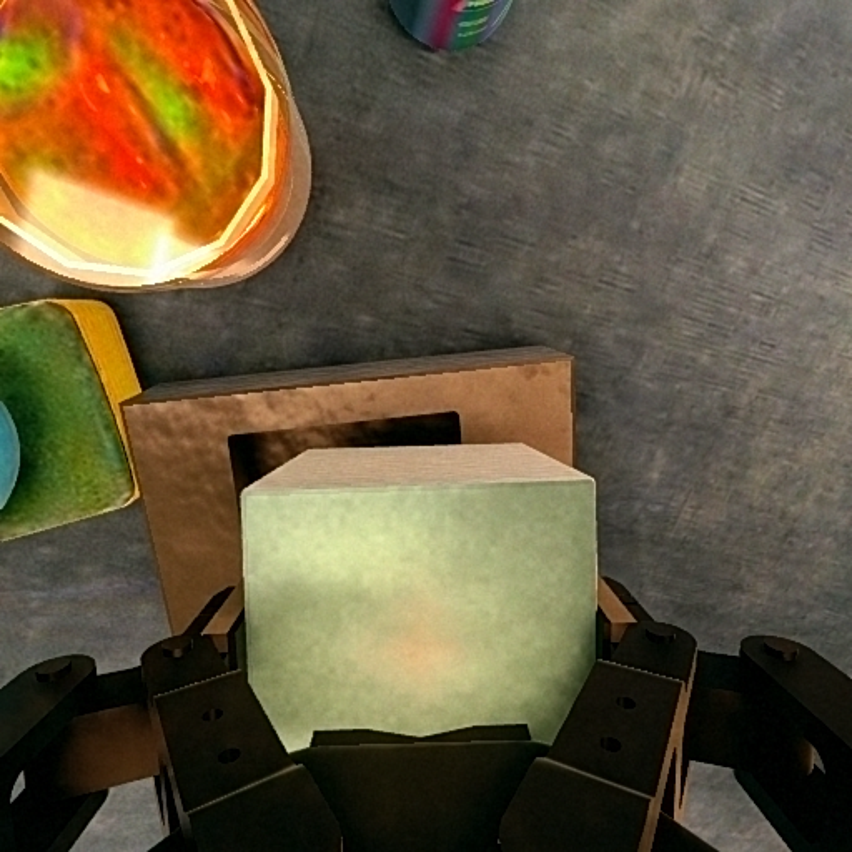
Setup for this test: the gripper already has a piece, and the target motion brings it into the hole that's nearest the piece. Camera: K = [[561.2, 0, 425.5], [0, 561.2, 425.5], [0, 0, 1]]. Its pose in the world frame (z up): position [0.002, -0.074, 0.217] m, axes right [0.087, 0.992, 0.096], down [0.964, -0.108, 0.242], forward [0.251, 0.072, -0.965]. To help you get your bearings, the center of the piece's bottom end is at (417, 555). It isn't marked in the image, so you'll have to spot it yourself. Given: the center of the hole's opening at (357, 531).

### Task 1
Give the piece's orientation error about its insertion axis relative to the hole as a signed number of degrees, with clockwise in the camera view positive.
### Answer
4°
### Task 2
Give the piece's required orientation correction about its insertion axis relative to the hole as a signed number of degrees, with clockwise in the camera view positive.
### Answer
-4°
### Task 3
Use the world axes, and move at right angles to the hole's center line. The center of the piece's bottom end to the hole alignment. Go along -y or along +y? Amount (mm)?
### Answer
-y, 19 mm
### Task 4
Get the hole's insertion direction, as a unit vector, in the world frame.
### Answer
[0.00, 0.00, -1.00]
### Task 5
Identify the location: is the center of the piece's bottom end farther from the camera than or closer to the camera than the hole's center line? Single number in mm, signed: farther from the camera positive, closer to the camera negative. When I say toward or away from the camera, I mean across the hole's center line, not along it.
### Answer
4
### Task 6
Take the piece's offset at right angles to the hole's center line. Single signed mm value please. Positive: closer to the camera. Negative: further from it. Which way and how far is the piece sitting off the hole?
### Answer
-4
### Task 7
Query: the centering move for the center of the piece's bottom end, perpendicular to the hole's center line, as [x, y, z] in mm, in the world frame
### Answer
[-5.1, -19.3, 0.0]
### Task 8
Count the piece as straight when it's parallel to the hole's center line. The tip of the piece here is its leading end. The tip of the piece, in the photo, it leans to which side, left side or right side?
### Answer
right
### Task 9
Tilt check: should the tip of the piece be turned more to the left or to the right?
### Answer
left
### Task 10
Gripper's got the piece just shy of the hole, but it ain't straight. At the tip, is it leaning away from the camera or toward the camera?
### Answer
Away
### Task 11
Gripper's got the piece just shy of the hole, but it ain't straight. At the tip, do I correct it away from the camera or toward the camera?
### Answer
Toward
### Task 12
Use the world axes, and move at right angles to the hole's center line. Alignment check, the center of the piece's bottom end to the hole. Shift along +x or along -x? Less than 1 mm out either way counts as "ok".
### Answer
-x
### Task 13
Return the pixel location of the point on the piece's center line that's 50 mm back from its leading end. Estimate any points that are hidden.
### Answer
(418, 615)
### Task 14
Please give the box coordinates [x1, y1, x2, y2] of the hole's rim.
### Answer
[223, 410, 474, 644]
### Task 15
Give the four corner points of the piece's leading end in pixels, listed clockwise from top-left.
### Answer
(303, 448), (524, 442), (528, 659), (312, 667)
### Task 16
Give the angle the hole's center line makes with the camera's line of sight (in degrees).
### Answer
25 degrees
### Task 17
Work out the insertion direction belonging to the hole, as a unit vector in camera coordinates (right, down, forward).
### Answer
[-0.10, -0.24, 0.97]
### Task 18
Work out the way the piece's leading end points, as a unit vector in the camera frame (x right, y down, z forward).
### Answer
[-0.02, -0.05, 1.00]
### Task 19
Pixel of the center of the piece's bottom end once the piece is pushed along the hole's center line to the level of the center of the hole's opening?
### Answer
(414, 538)
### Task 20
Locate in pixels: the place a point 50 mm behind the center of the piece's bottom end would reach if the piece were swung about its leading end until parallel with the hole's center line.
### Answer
(434, 652)
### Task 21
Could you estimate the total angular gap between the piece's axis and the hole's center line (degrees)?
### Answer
12 degrees
